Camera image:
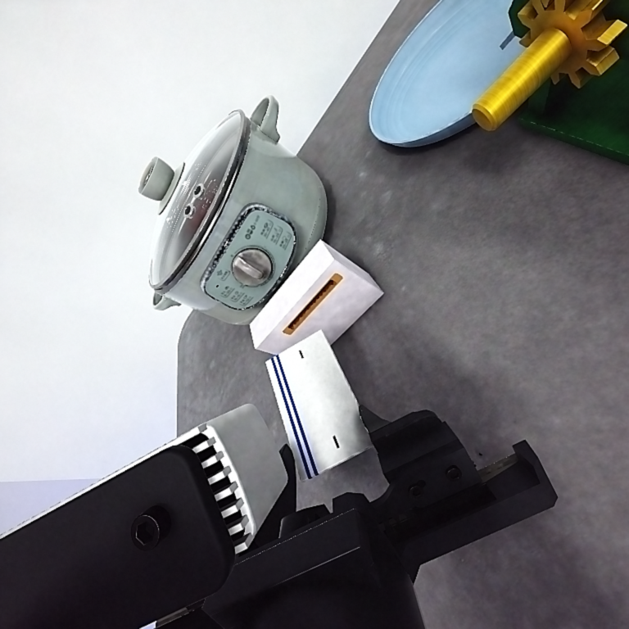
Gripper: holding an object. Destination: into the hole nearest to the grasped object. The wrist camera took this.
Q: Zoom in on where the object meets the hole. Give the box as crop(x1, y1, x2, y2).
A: crop(150, 270, 420, 540)
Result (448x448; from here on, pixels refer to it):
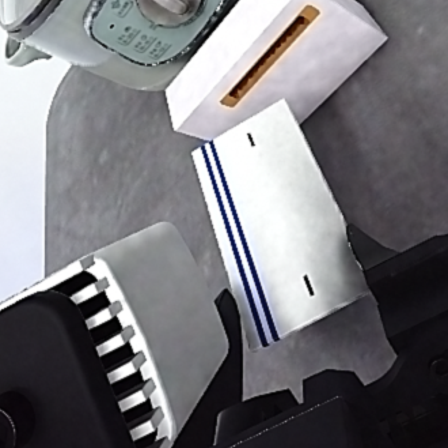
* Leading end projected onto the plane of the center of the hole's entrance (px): (227, 95)
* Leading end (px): (238, 126)

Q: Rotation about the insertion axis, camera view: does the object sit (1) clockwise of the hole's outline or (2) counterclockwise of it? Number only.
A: 1

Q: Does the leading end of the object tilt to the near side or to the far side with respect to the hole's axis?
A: Near side

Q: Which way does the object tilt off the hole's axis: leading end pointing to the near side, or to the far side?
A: Near side
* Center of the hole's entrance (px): (267, 59)
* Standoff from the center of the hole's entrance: 22.8 mm
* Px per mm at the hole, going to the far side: 1.4
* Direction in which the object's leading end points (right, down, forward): [-0.35, -0.72, 0.61]

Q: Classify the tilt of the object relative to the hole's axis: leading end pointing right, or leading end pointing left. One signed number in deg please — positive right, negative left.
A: -1

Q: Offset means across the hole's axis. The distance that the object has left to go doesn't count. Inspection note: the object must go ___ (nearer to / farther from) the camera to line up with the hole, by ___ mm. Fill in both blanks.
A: Nearer to, 13.7 mm

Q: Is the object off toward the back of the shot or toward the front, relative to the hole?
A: Toward the back
